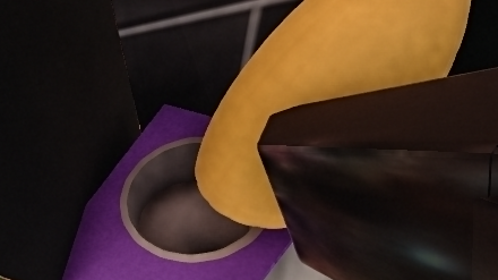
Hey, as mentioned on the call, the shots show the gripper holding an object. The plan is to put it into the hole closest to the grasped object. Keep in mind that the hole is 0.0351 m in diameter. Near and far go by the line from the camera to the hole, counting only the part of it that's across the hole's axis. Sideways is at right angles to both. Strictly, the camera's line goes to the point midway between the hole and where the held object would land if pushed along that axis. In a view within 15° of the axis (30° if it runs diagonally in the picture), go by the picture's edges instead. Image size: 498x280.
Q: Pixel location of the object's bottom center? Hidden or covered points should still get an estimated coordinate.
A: [267, 167]

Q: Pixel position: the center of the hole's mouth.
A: [189, 195]

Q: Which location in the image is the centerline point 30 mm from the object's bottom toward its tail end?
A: [343, 56]

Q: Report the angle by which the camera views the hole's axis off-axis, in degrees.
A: 29 degrees

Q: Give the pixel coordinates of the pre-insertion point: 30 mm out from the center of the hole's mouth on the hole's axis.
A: [188, 117]

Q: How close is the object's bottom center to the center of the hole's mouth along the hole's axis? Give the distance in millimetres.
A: 3.4 mm

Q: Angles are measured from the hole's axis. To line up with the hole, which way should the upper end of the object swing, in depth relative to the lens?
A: Away from the lens

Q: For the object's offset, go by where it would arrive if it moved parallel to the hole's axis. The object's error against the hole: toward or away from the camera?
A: Away

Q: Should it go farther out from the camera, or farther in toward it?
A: Farther in toward the camera, 7.6 mm.

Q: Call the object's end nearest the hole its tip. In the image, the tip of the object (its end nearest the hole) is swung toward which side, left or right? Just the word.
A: left

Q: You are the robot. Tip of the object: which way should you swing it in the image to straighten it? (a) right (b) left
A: a

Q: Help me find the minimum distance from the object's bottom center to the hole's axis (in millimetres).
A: 18.0 mm

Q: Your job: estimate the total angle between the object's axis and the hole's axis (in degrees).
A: 6 degrees
